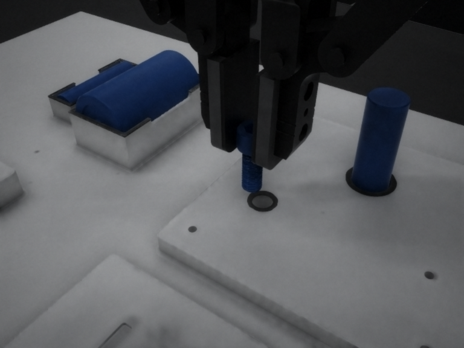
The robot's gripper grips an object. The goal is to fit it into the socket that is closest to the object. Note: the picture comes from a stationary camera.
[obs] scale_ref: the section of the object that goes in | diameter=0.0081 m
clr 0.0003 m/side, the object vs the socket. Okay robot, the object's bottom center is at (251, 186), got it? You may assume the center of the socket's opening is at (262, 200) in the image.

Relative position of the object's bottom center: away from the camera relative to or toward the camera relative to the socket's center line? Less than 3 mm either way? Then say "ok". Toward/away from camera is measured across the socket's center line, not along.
ok

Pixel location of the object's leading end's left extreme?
(241, 186)

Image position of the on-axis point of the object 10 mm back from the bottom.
(252, 167)

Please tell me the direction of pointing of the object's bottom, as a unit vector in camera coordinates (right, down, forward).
[0.01, 0.76, 0.65]

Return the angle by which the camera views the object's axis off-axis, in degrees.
48.3°

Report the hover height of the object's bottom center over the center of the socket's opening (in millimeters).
7.4 mm

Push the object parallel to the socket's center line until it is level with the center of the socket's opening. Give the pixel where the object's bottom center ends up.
(251, 200)
